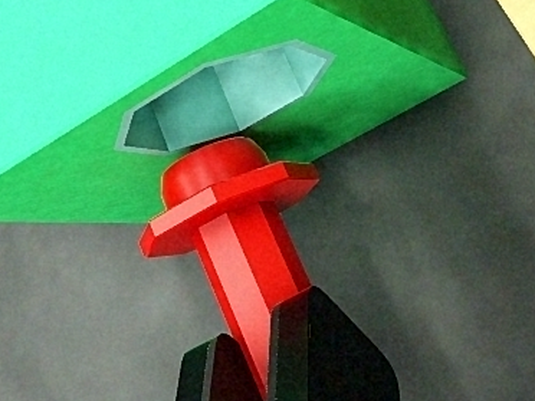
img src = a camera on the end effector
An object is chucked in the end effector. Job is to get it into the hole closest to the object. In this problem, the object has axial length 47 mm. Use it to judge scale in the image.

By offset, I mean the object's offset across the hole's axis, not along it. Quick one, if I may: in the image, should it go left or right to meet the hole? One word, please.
right

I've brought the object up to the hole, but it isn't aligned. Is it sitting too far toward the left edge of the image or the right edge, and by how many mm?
The left edge, 5.8 mm

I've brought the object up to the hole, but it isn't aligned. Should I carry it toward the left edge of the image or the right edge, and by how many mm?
The right edge, 5.8 mm

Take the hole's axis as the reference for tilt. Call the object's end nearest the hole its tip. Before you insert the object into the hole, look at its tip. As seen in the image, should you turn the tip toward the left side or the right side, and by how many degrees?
The right side, 2 degrees

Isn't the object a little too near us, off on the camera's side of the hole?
No
